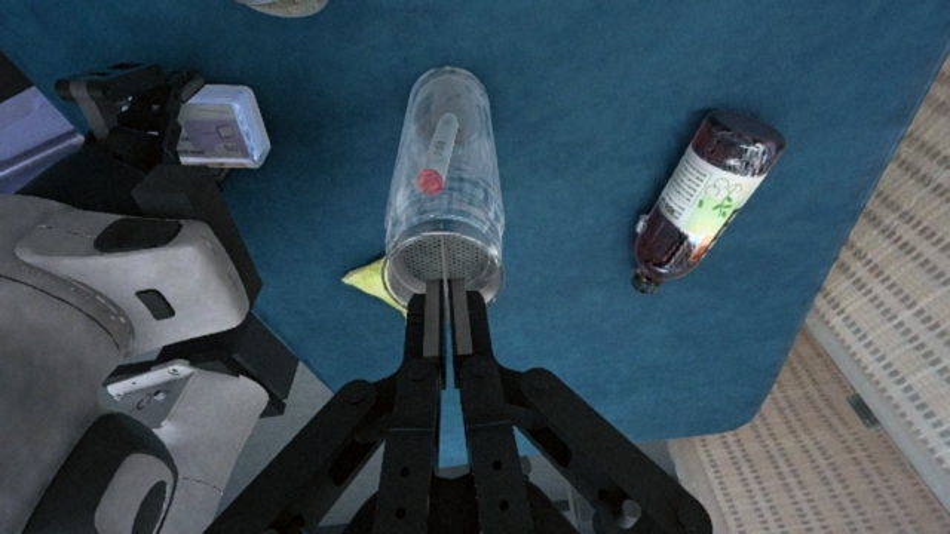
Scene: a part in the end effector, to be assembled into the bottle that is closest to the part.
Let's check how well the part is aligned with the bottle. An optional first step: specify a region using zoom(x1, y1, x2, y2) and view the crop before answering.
zoom(300, 70, 610, 380)
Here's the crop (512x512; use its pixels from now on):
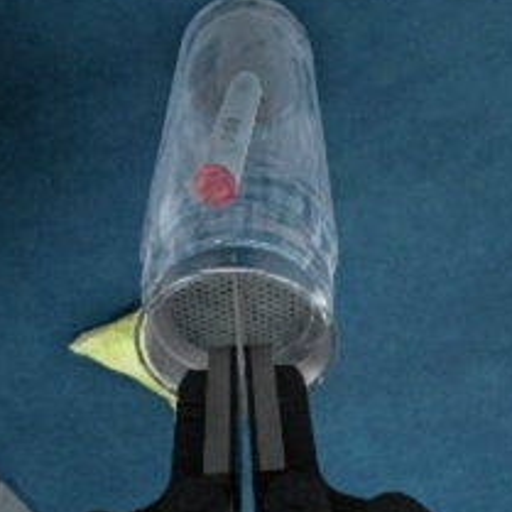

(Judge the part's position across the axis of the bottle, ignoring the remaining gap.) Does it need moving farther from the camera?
Yes.

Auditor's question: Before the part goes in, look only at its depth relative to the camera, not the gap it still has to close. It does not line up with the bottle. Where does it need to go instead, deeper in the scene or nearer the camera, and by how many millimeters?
Deeper in the scene, 22.5 mm

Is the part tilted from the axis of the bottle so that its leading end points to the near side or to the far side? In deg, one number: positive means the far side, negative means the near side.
0.9

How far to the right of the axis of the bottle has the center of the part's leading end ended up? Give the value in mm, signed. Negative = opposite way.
0.5
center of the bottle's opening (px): (237, 314)
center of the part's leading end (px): (239, 311)
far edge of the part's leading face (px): (237, 368)
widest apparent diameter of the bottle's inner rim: 172 px
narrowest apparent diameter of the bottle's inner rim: 124 px
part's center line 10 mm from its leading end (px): (238, 338)
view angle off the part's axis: 42.5°
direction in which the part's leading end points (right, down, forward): [-0.02, -0.69, 0.72]
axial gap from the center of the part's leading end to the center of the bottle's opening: 22.7 mm
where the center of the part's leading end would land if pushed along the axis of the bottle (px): (241, 257)
